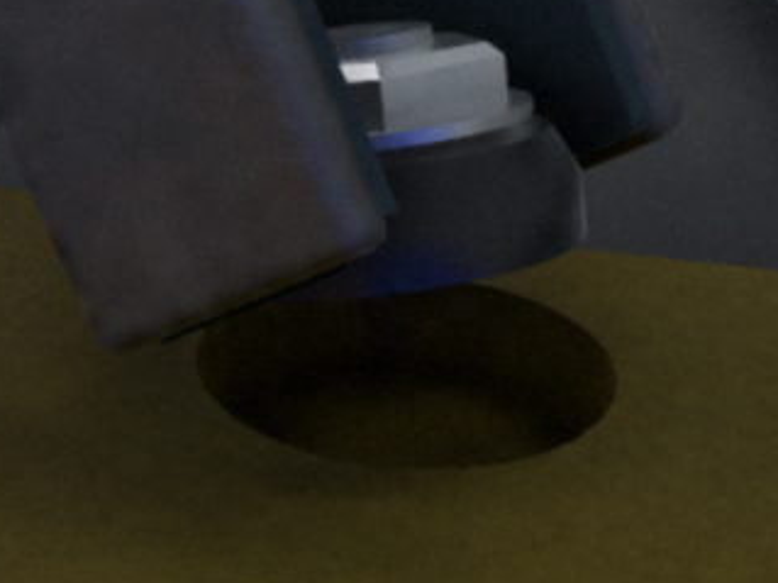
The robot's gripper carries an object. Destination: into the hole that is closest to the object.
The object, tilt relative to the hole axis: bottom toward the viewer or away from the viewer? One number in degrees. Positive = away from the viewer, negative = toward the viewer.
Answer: -13
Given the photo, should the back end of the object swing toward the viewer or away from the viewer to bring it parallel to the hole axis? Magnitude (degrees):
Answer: Toward, 13°
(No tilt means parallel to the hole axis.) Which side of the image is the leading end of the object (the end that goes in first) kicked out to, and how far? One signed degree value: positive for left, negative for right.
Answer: -9°
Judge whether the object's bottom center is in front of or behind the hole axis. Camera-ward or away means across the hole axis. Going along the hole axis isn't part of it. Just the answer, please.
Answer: In front
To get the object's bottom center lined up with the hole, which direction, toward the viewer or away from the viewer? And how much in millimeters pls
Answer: Away, 4 mm
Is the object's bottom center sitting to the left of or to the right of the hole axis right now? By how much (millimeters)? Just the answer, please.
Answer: Left, 3 mm
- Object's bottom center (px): (370, 250)
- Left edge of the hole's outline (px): (196, 348)
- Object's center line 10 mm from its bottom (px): (355, 106)
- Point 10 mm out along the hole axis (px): (414, 236)
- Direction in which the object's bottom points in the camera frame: [0.11, 0.97, 0.20]
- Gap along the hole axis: 11 mm
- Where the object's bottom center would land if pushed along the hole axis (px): (362, 385)
